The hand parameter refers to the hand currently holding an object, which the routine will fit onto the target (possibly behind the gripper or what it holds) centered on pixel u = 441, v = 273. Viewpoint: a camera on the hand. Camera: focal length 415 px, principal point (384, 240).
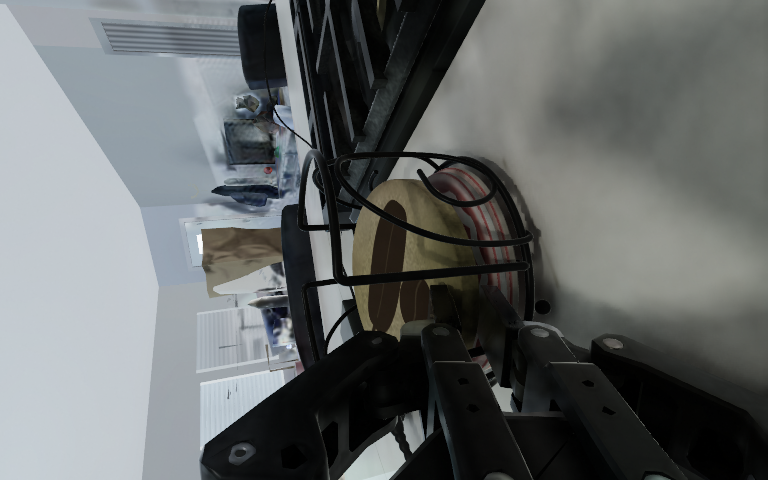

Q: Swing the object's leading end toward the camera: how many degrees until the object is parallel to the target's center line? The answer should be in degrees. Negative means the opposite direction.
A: 11.1

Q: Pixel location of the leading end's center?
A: (411, 280)

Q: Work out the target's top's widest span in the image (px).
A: 207 px

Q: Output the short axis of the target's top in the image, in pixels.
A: 90 px

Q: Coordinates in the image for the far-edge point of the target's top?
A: (406, 278)

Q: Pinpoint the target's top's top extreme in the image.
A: (427, 175)

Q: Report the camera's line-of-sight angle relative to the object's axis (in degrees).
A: 58.0°

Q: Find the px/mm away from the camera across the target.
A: 0.8

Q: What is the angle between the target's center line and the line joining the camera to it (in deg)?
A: 64.8°

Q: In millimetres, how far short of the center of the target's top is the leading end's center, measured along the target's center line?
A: 16.7 mm

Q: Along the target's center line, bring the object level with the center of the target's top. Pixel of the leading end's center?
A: (441, 276)

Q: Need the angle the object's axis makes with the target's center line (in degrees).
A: 11.1°
